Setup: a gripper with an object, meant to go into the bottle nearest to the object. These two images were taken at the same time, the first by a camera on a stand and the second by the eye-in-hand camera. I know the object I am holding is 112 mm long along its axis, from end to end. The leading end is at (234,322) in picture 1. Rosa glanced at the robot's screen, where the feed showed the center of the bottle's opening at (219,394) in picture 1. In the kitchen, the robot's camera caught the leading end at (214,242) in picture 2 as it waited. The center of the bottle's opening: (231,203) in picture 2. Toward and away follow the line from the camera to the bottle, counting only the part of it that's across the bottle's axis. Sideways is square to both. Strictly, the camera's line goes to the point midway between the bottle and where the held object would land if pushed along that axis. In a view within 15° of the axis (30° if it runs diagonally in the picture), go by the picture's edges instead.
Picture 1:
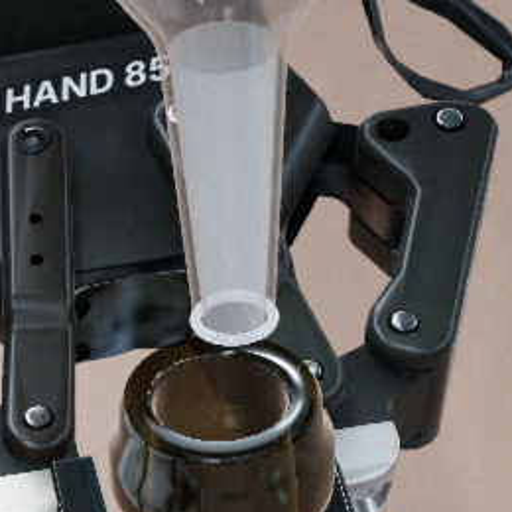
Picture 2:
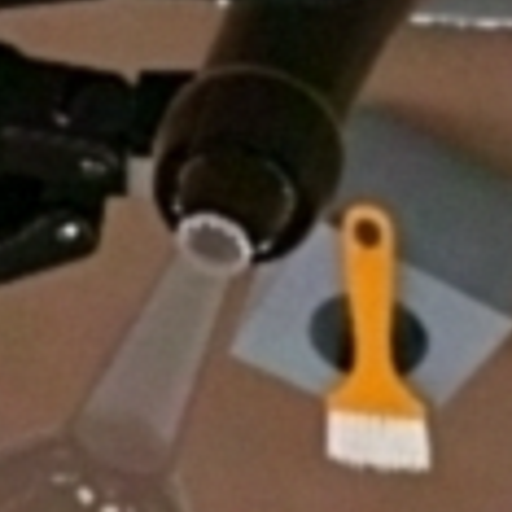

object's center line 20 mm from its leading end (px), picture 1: (229,199)
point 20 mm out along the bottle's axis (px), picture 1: (218,281)
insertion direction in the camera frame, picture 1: [0.06, 0.71, 0.70]
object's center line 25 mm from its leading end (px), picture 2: (162,351)
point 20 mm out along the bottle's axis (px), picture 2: (201,282)
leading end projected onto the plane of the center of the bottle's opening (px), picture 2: (234,193)
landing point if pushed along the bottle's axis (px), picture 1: (235,392)
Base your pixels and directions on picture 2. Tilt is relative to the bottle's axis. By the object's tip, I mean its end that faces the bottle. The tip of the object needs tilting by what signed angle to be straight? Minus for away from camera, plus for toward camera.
-2°
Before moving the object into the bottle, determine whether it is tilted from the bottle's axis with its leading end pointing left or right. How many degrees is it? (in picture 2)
right, 4°
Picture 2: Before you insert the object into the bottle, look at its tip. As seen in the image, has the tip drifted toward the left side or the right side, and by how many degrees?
The right side, 4 degrees
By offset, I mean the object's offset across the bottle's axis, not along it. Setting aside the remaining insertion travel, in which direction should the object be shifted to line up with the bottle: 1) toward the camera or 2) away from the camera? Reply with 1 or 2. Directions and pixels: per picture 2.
2
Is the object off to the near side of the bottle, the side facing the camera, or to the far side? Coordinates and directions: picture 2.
near
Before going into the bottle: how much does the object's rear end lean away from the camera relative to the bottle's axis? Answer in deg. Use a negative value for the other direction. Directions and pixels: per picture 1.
4
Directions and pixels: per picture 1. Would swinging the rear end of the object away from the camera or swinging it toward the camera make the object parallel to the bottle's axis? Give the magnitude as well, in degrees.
toward, 4°
